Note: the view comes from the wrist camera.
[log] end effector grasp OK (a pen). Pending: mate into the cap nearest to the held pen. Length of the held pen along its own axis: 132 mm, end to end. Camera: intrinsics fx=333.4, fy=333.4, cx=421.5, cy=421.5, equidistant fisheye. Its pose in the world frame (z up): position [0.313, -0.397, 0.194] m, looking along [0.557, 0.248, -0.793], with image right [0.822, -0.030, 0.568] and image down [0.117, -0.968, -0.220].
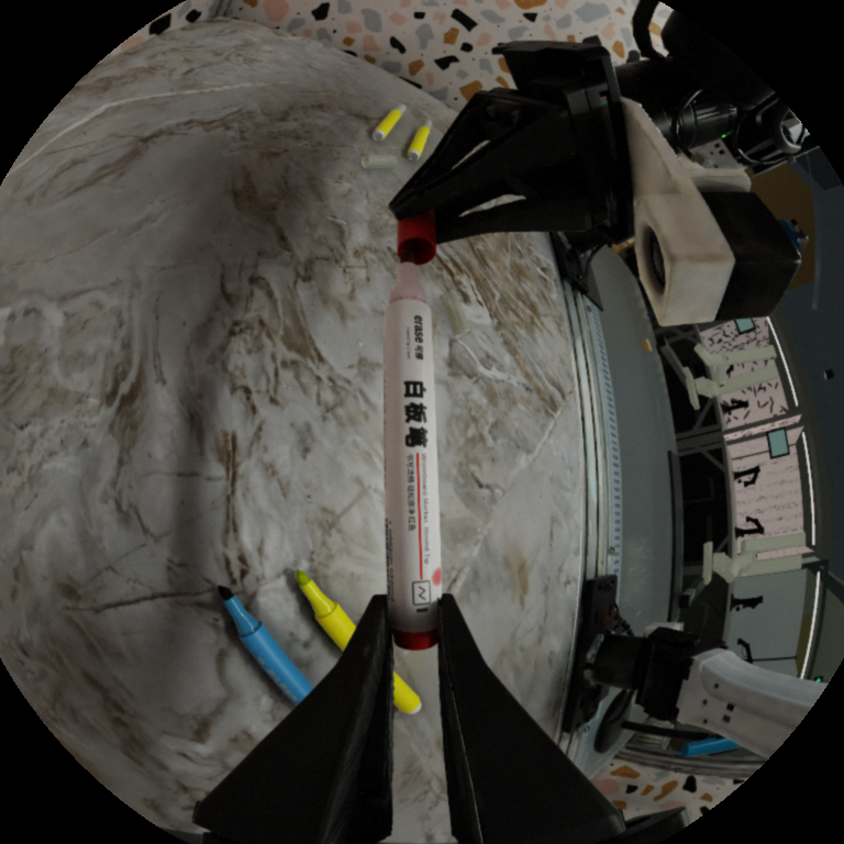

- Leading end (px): (406, 251)
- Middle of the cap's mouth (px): (416, 251)
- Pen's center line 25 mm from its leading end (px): (407, 307)
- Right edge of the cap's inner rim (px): (433, 251)
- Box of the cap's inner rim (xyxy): [399, 238, 433, 263]
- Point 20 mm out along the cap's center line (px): (418, 285)
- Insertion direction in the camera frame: [-0.03, -0.93, 0.37]
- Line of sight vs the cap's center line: 39°
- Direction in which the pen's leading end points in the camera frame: [-0.03, -0.98, 0.20]
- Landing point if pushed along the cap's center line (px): (406, 240)
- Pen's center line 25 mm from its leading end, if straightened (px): (407, 299)
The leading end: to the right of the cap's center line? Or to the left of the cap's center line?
Left
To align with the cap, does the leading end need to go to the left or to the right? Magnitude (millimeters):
3.7 mm right
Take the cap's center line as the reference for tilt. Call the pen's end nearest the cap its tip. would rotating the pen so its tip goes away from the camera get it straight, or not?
yes
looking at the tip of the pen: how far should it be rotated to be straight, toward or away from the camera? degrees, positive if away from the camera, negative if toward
+10°
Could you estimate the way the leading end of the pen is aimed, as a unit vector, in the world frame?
[-0.03, 1.00, 0.04]
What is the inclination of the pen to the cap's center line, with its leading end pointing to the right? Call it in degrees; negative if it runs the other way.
0
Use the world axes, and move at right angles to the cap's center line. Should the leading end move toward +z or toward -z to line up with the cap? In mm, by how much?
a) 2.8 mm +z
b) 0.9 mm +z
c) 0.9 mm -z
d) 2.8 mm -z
d
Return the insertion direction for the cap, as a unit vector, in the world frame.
[0.07, 0.99, -0.11]
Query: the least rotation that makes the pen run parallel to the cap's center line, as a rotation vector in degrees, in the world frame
[-9, 0, -6]
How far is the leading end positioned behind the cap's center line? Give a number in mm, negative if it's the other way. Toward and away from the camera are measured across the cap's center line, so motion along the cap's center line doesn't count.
-6.0
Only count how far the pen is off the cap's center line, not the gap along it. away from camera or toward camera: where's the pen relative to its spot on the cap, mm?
toward camera, 6.0 mm
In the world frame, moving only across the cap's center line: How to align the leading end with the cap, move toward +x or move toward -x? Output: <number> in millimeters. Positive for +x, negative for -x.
6.4
